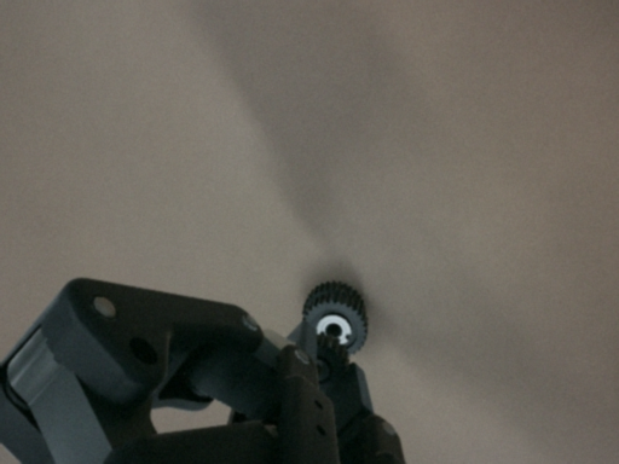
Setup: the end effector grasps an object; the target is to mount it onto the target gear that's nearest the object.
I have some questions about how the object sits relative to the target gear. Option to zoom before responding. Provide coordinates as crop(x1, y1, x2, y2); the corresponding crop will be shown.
crop(240, 220, 430, 410)
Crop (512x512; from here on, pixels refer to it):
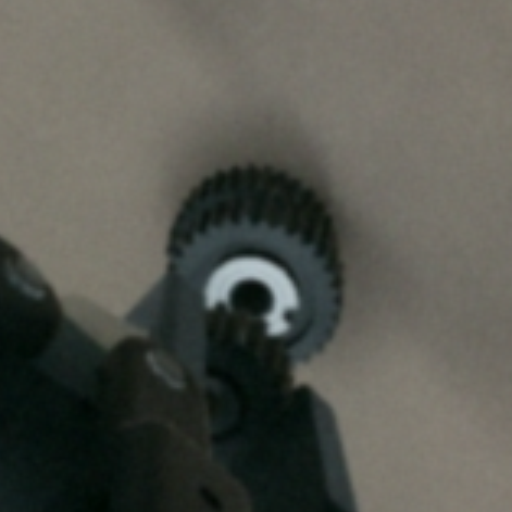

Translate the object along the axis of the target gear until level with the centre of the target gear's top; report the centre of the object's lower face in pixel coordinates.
[250, 244]

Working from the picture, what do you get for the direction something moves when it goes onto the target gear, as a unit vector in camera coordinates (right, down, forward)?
[0.17, -0.28, 0.95]

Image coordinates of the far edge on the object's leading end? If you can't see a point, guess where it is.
[201, 430]

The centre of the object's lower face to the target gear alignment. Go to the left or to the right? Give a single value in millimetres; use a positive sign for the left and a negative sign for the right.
-3

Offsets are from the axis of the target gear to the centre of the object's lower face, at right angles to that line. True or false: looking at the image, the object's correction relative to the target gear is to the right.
True

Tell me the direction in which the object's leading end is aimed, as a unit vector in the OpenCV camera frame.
[0.18, -0.28, 0.94]

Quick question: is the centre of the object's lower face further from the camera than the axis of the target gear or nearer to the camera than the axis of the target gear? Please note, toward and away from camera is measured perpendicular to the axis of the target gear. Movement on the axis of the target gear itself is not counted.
nearer

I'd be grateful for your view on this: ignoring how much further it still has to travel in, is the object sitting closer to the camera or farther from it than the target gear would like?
closer

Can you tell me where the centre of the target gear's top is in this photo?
[251, 299]

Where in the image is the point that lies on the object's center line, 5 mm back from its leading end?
[212, 386]

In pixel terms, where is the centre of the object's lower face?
[217, 367]
